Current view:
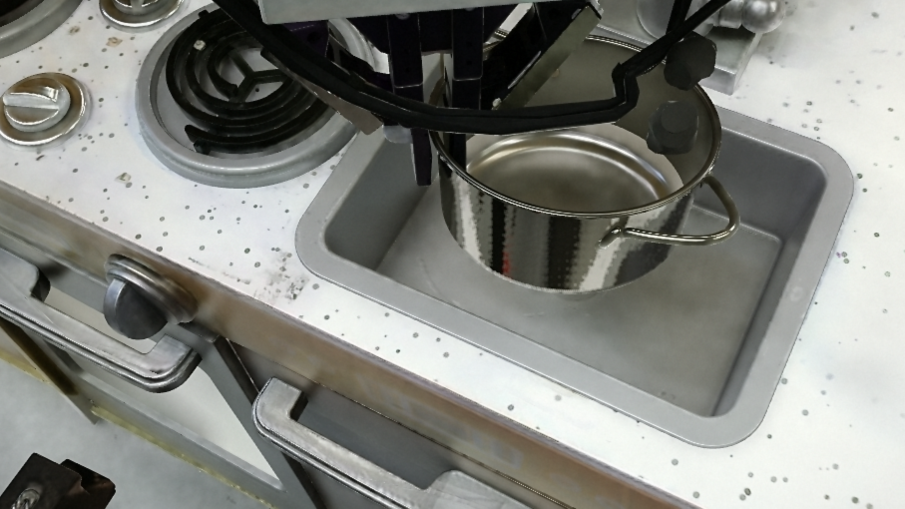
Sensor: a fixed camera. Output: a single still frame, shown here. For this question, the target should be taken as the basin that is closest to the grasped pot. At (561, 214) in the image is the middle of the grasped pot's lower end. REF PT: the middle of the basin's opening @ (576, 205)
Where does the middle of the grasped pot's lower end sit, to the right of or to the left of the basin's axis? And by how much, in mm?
Left, 7.3 mm
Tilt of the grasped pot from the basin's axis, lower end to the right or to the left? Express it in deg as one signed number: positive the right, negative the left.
-5
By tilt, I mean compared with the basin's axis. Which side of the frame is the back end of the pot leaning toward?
Right
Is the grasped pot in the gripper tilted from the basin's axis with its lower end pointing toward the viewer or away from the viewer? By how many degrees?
Toward, 14°
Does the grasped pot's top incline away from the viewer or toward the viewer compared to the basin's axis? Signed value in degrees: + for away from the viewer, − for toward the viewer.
14
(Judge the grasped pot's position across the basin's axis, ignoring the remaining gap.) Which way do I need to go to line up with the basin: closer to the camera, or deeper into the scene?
Deeper into the scene.
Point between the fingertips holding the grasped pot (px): (437, 170)
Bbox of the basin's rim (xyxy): [311, 30, 836, 427]
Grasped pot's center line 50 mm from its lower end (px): (572, 135)
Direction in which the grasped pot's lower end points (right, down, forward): [-0.06, 0.72, 0.70]
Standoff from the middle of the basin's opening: 30.3 mm
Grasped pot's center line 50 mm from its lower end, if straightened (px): (562, 155)
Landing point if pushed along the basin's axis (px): (560, 246)
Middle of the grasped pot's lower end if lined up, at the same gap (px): (577, 172)
